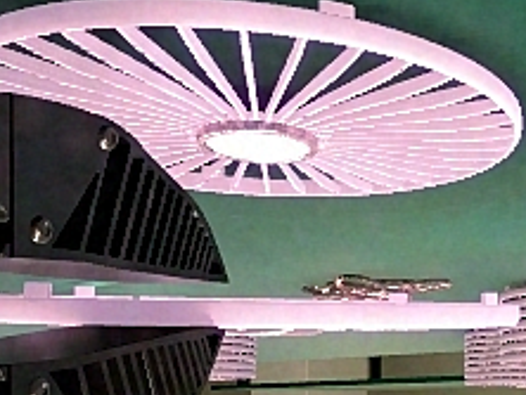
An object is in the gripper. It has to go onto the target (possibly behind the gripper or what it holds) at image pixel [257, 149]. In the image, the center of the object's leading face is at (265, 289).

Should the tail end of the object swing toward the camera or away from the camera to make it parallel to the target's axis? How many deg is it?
toward, 7°
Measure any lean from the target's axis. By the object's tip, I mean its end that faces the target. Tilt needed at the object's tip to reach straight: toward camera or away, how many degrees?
Away, 7°
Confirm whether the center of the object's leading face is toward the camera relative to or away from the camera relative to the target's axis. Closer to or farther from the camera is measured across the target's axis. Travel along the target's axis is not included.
away
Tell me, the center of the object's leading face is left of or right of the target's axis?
right
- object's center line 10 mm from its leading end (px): (264, 325)
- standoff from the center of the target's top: 36 mm
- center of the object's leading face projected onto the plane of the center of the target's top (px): (267, 161)
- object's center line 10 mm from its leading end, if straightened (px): (264, 325)
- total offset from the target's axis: 12 mm
